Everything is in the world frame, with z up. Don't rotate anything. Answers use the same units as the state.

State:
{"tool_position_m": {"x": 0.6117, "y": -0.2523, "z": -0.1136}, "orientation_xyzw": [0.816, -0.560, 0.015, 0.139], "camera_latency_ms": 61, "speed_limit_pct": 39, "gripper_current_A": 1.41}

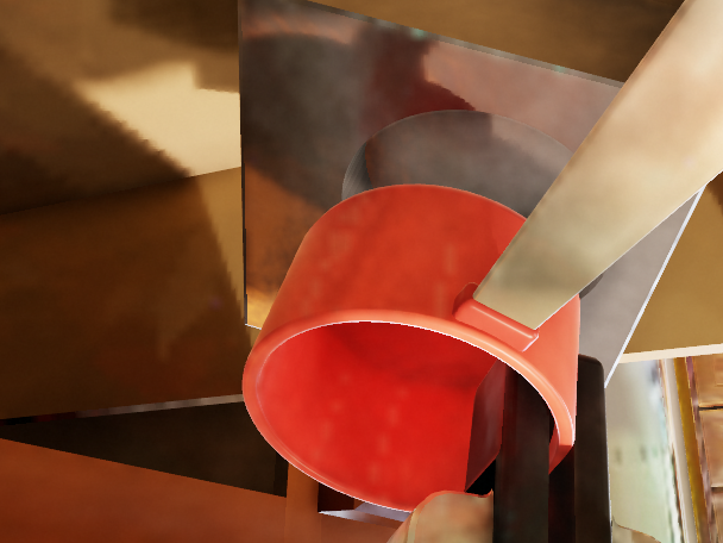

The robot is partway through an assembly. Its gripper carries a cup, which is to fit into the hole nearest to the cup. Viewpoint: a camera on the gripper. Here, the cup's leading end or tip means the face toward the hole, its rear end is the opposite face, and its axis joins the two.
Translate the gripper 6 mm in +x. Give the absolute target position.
{"x": 0.6177, "y": -0.2523, "z": -0.1136}
